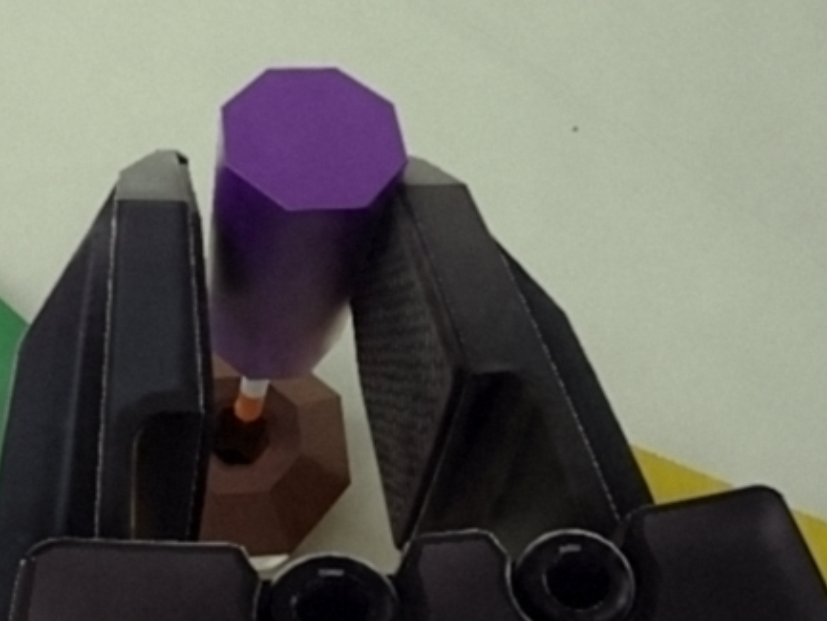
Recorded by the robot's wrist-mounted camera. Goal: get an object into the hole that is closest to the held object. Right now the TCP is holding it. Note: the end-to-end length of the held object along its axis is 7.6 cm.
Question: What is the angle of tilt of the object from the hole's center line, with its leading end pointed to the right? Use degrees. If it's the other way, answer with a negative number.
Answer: -1
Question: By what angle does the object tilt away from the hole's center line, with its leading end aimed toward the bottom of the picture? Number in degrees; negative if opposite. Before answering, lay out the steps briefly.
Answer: Leading end at x=247, y=412
50 mm back along its center line: x=283, y=268
If it were straight, that would be at x=280, y=303
The difference has a component of 36.2 px toward the top of the picture
At about 7.6 px/mm, that's 36.2 / 7.6 = 4.8 mm
Its back end leans asin(4.8 / 50) = 6° that way, so its leading end points toward the bottom of the picture
So: +6
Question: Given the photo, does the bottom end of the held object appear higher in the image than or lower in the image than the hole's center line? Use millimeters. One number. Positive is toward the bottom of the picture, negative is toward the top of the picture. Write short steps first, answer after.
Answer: Leading end at x=247, y=412, hole at x=238, y=433
Gap along the axis ≈ 7.4 mm
Pushed straight in, it lands at x=244, y=422
Its miss has a component of 10.9 px toward the top of the picture
Scale that way ≈ 5.27 px/mm
Offset = 10.9 / 5.27 = 2.1 mm
So: -2.1
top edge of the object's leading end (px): x=246, y=400
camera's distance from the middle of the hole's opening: 15.5 cm
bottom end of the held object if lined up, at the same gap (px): x=242, y=423
